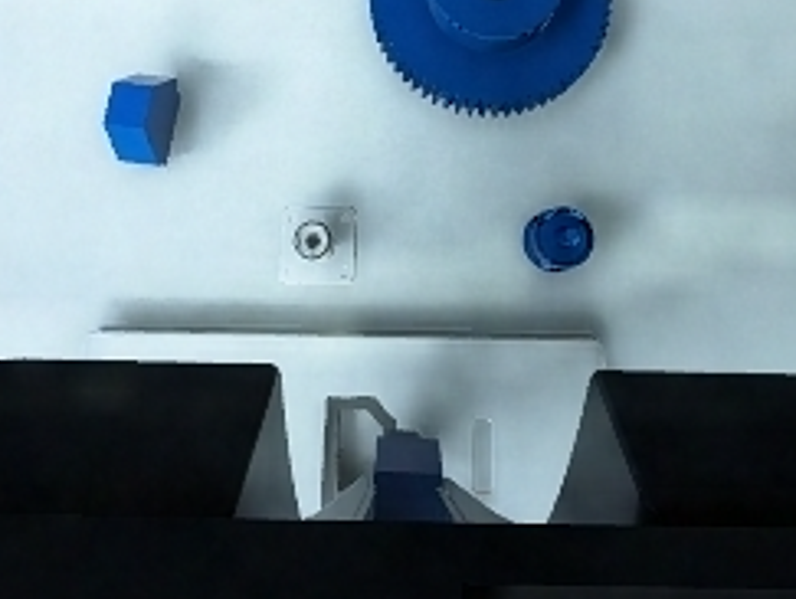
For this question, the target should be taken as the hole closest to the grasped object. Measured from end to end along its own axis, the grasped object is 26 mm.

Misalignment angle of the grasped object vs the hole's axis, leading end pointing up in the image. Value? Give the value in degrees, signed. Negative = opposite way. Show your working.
Leading end at (404, 472)
10 mm back along its center line: (404, 494)
If it were straight, that would be at (405, 483)
The difference has a component of 10.5 px down in the image
At about 5.84 px/mm, that's 10.5 / 5.84 = 1.8 mm
Its rear end leans asin(1.8 / 10) = 10° that way, so its leading end points up in the image
=> 10

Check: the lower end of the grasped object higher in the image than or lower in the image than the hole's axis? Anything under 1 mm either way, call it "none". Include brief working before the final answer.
Leading end at (404, 472), hole at (357, 456)
Gap along the axis ≈ 8.5 mm
Pushed straight in, it lands at (404, 463)
Its miss has a component of 8.2 px down in the image
Scale that way ≈ 5.16 px/mm
Offset = 8.2 / 5.16 = 1.6 mm
=> Lower

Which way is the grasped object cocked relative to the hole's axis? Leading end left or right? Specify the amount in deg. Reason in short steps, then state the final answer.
Leading end at (404, 472)
10 mm back along its center line: (404, 494)
If it were straight, that would be at (405, 483)
The difference has a component of 0.4 px left
At about 5.2 px/mm, that's 0.4 / 5.2 = 0.1 mm
Its rear end leans asin(0.1 / 10) = 1° that way, so its leading end points right
=> Right, 1°
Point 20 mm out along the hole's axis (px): (353, 476)
